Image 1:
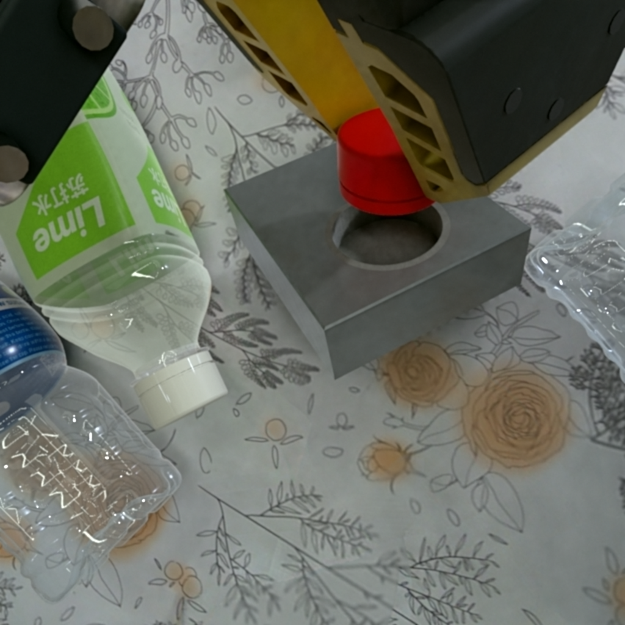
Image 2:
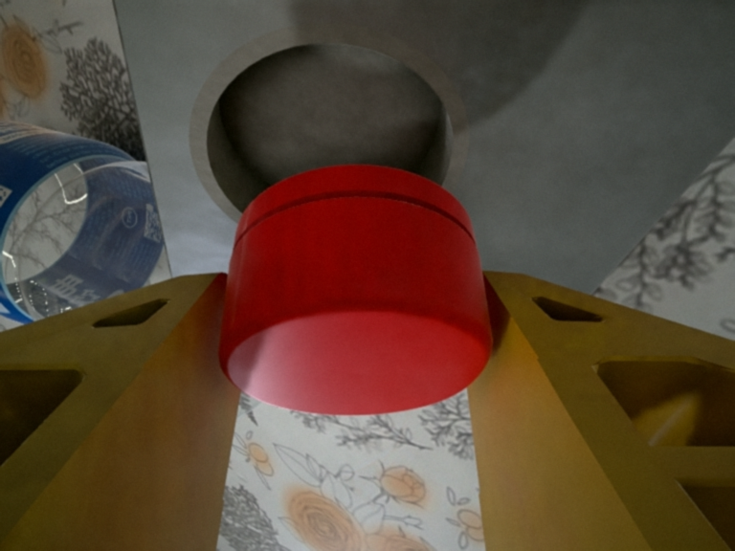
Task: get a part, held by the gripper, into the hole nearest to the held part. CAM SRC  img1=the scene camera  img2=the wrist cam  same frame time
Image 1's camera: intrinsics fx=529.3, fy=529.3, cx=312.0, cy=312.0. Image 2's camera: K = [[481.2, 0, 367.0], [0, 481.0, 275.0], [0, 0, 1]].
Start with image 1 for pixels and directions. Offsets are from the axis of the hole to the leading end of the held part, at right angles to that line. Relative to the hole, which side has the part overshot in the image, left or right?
Right

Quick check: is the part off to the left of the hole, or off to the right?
It's off to the right.

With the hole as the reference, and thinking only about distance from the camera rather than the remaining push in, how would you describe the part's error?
Further from the camera than the target

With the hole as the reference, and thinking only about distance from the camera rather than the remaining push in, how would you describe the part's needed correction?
Closer to the camera

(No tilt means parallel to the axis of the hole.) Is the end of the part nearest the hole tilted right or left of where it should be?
left

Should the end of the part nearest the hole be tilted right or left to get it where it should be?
right

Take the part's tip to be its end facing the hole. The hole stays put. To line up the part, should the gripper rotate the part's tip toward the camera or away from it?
Rotate the tip 3° away from the camera.
